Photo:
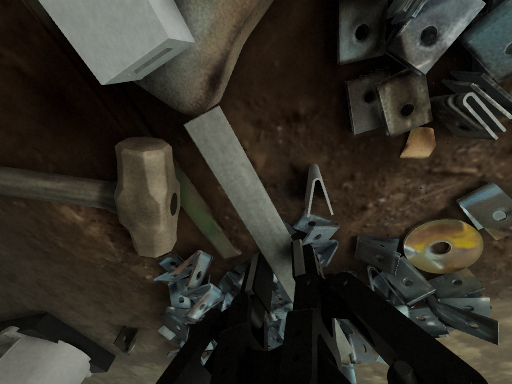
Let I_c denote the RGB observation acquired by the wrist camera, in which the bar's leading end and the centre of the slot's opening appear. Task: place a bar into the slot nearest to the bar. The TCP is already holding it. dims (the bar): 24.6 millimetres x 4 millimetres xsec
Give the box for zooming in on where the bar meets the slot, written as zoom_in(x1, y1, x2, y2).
zoom_in(70, 30, 320, 280)
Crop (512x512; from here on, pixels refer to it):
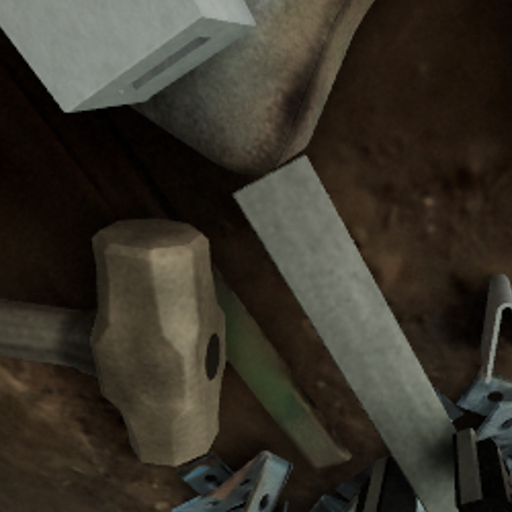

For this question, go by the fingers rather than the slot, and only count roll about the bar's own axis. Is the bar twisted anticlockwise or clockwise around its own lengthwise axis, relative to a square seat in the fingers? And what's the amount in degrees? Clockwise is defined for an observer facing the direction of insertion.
24° clockwise

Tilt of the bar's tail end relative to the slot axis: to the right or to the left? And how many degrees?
0°

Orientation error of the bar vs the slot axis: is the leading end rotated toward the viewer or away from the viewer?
Away

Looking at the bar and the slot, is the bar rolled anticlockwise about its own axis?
No

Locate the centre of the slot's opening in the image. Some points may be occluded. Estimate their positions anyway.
[163, 65]

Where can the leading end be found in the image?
[268, 174]

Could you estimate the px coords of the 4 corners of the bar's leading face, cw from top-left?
[231, 193], [305, 153], [304, 156], [232, 195]

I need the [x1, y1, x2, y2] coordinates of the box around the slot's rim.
[116, 36, 211, 93]

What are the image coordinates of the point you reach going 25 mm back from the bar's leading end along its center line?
[312, 249]

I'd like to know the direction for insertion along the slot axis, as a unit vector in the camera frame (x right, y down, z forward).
[-0.43, -0.79, -0.44]

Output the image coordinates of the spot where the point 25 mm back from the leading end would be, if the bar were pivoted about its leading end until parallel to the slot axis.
[311, 248]

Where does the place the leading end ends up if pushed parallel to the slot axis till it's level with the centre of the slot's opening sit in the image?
[195, 47]

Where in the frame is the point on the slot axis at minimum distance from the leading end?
[240, 189]
